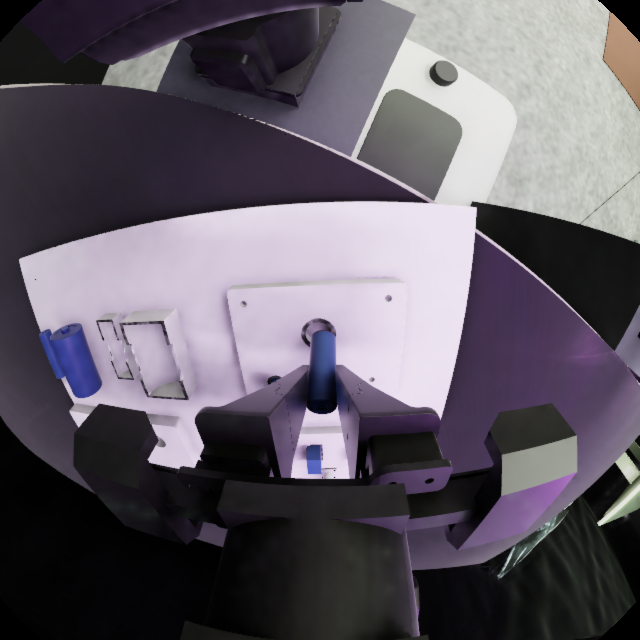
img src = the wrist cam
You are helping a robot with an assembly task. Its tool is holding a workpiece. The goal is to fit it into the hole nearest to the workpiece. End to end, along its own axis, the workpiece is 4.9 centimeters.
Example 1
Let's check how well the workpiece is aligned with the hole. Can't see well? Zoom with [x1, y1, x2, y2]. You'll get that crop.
[260, 290, 380, 410]
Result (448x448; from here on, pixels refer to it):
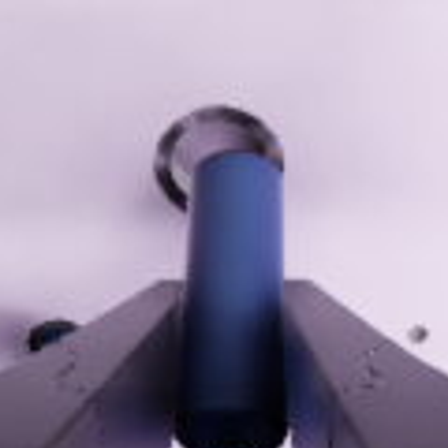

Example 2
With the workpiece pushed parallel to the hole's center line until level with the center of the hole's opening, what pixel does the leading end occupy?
[236, 163]

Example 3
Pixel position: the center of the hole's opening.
[218, 165]

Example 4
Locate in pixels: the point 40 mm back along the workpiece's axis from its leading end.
[231, 384]

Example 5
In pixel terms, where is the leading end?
[236, 179]

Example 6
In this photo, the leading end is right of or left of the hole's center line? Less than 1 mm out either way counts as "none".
right

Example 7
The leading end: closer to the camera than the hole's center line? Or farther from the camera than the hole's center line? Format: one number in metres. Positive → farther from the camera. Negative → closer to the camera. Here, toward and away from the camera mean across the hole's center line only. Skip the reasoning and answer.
-0.0003

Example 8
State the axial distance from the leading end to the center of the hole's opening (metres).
0.0058 m

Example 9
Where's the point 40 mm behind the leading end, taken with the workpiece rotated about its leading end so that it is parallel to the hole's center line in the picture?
[238, 323]

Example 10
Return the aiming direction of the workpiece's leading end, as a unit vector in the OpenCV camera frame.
[0.03, -0.69, 0.72]

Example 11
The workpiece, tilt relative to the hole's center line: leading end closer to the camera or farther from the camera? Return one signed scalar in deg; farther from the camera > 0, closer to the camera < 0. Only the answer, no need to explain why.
-18

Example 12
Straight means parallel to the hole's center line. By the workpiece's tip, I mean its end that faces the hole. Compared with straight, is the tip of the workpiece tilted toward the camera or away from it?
The tip is tilted 18° toward the camera.

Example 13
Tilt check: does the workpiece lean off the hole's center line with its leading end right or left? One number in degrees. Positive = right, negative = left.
1
